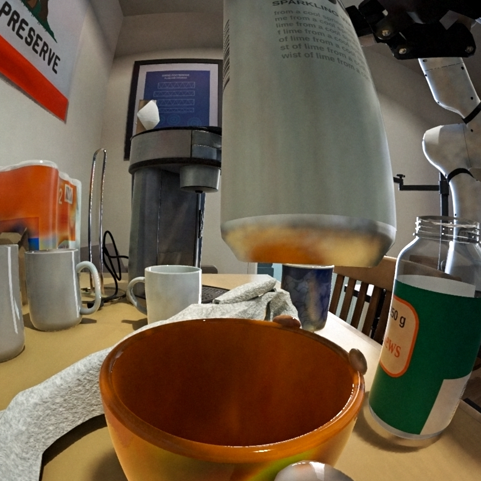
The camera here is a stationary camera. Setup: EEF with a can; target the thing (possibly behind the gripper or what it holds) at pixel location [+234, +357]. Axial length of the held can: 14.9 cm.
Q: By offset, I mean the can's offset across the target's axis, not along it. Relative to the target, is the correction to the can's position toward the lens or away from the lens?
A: Toward the lens
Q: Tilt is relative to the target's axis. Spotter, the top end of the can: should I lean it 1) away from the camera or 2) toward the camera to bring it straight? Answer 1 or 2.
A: 2
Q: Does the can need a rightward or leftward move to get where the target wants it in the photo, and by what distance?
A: Leftward, 21.5 mm
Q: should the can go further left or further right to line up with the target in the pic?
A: further left
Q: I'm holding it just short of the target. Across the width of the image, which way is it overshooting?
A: To the right.
